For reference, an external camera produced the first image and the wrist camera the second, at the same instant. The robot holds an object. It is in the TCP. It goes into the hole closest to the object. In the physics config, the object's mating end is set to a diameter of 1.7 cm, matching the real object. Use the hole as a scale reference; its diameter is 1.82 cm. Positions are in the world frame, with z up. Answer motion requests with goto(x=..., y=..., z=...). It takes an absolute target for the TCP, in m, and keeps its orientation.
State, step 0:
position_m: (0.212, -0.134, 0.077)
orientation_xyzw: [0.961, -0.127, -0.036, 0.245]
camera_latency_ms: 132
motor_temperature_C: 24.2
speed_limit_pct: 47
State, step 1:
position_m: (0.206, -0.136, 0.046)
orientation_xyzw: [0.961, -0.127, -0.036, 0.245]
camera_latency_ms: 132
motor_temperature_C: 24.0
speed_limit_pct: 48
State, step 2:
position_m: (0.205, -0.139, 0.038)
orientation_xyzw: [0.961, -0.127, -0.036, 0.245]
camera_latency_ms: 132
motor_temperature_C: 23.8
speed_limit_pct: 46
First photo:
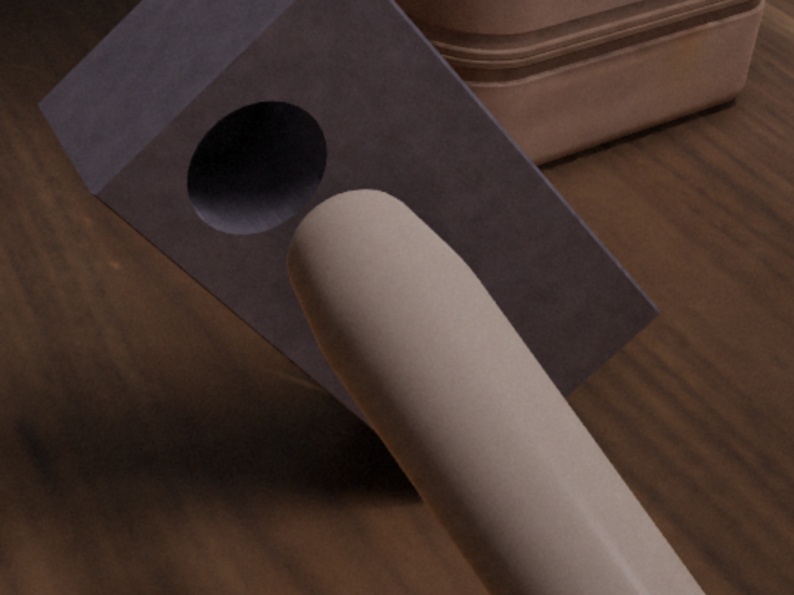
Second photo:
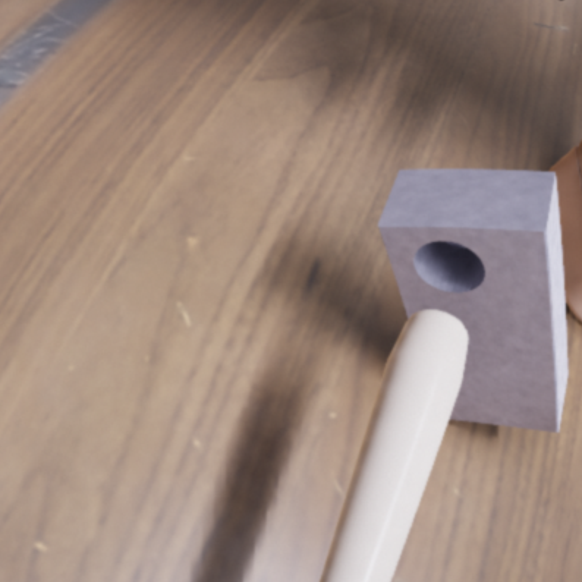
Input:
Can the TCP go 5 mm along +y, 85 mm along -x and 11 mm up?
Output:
goto(x=0.120, y=-0.134, z=0.049)
